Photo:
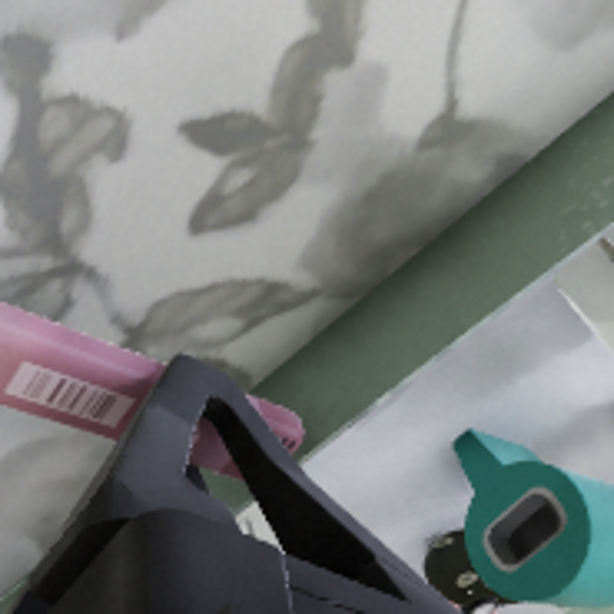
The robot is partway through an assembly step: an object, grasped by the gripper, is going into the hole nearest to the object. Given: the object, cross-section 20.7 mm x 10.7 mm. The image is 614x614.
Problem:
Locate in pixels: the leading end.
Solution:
[280, 450]
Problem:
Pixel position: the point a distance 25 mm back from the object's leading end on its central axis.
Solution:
[194, 421]
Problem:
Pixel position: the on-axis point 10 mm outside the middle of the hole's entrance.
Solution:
[503, 525]
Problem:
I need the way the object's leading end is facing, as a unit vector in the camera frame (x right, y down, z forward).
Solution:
[0.81, 0.31, 0.49]
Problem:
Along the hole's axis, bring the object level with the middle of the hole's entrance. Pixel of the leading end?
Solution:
[502, 503]
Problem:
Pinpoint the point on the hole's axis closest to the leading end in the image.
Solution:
[298, 482]
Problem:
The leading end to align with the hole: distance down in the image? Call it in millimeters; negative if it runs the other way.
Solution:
6.3
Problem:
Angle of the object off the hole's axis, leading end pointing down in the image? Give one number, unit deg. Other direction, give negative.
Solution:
4.5
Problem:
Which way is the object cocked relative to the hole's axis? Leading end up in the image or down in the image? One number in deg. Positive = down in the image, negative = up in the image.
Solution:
4.5
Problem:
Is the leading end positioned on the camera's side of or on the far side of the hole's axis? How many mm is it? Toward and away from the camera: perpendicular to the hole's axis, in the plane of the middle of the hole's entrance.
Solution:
8.5 mm to the far side
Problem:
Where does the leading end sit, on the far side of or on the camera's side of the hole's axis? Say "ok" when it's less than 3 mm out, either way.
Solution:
Far side
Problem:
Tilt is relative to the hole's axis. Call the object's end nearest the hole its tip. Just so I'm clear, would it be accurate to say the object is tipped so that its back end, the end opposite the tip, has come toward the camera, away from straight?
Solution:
No
